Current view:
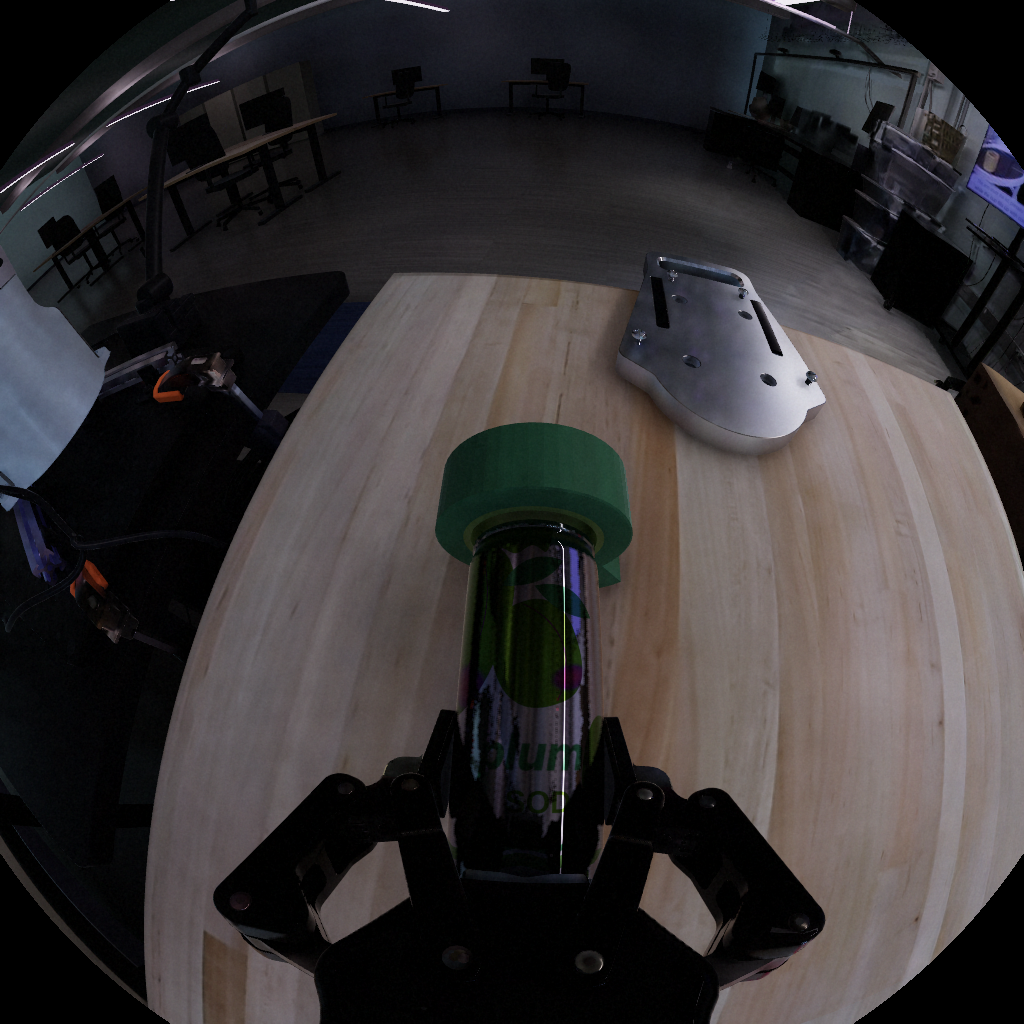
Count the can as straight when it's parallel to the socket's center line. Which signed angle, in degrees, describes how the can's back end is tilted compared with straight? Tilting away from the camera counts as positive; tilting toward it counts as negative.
-5°
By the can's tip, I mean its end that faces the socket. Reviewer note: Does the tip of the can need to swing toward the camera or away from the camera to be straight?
The tip needs to swing 5° toward the camera.
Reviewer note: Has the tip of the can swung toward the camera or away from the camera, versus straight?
The tip has swung 5° away from the camera.
